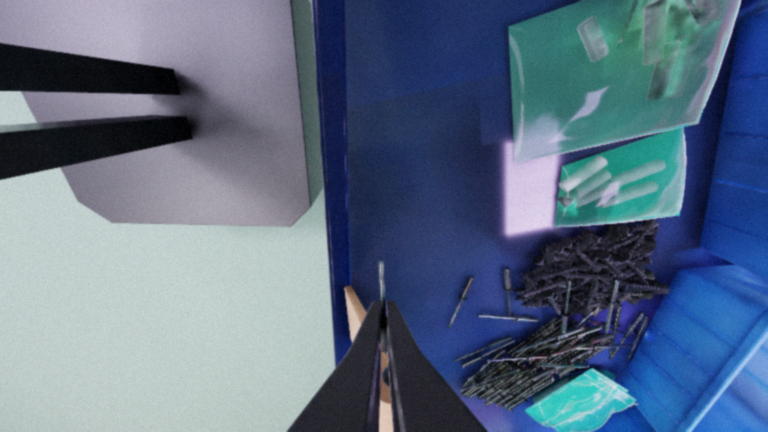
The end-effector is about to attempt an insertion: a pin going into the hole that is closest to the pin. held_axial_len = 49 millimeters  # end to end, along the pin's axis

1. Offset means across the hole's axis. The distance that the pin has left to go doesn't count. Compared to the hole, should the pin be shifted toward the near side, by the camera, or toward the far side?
Toward the near side, 3.7 mm.

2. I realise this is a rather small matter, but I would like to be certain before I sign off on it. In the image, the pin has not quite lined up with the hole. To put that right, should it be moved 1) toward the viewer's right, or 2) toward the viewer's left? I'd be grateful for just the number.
1
